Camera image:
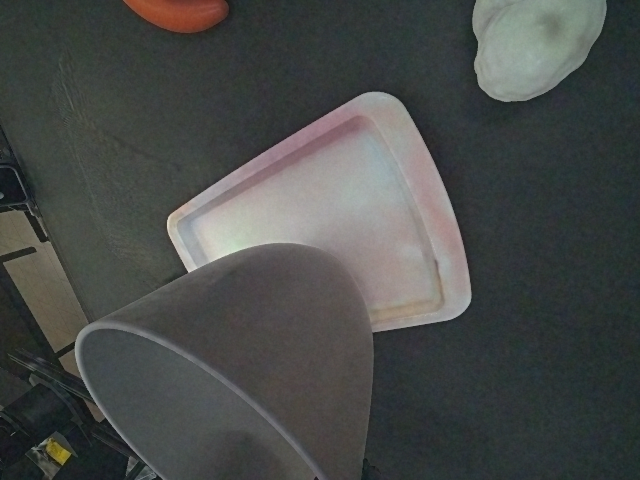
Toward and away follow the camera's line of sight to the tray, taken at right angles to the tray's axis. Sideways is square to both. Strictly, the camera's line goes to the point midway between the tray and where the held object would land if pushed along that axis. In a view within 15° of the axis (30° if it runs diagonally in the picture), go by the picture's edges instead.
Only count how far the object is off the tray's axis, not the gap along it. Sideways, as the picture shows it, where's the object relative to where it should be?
Too far right

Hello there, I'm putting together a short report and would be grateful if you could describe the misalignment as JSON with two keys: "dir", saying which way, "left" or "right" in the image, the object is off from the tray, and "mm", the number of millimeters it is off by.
{"dir": "right", "mm": 26.3}

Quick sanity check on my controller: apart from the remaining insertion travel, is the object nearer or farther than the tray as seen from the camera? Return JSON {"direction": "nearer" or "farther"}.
{"direction": "farther"}
